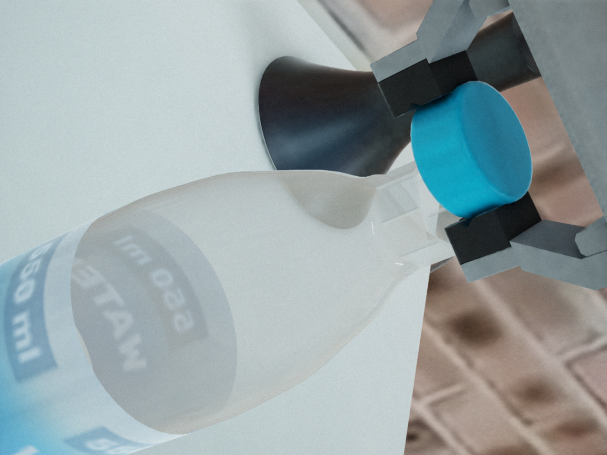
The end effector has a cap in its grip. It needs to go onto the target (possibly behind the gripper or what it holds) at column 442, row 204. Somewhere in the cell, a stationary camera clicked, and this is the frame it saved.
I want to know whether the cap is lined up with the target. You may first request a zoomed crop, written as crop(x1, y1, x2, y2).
crop(330, 60, 590, 320)
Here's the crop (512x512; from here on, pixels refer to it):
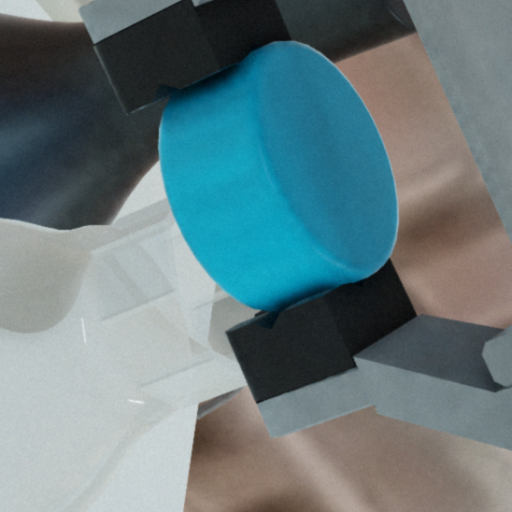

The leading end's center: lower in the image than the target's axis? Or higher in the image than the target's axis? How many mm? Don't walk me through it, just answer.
higher, 9.6 mm

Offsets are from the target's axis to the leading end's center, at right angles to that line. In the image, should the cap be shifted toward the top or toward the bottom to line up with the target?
Toward the bottom

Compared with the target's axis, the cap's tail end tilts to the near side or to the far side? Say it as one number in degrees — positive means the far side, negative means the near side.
-5

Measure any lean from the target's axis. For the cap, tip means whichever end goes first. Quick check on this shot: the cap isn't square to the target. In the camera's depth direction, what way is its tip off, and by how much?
Away from the camera, 5°

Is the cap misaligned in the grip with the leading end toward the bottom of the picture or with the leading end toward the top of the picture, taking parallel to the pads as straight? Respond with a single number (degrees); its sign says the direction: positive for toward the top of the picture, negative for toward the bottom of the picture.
0
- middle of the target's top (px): (221, 284)
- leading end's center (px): (231, 197)
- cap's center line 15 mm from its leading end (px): (330, 155)
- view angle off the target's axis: 64°
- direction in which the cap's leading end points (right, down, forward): [-0.73, 0.31, 0.60]
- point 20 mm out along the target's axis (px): (359, 228)
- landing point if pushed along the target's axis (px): (198, 211)
